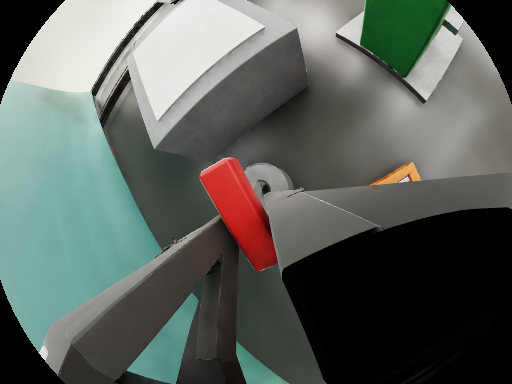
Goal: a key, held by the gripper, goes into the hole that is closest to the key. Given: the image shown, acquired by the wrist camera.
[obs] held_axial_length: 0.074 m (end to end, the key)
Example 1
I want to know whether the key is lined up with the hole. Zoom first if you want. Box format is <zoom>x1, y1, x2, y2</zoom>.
<zoom>220, 130, 320, 230</zoom>
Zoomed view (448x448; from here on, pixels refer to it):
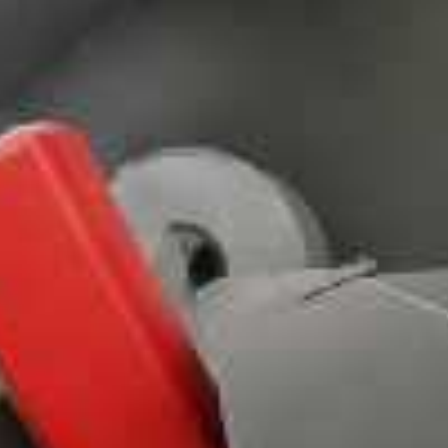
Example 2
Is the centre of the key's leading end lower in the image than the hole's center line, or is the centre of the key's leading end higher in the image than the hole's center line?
Higher
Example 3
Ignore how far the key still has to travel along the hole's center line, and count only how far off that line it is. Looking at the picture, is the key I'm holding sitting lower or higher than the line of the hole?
higher
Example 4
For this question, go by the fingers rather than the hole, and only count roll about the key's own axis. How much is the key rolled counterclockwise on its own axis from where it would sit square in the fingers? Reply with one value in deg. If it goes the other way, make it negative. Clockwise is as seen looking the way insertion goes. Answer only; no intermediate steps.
2
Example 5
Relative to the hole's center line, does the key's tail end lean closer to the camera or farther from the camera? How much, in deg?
Closer, 16 degrees
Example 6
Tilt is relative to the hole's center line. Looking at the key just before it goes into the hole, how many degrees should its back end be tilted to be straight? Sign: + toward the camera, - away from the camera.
-16°
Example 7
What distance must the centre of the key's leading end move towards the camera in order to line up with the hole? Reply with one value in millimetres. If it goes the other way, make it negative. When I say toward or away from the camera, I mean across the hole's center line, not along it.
2
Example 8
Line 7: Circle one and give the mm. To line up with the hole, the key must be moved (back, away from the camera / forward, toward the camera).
Forward, toward the camera, 2 mm
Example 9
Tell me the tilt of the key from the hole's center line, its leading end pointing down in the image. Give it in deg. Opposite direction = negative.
-10
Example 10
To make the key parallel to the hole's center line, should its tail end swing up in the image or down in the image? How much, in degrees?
Up, 10 degrees
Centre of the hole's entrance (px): [178, 272]
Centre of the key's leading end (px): [157, 254]
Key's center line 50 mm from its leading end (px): [129, 333]
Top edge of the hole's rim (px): [178, 224]
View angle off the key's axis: 10 degrees
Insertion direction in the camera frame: [0.33, -0.02, 0.94]
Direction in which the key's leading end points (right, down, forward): [0.05, -0.20, 0.98]
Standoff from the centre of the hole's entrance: 6 mm
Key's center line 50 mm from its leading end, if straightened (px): [5, 250]
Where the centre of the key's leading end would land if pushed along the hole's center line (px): [168, 254]
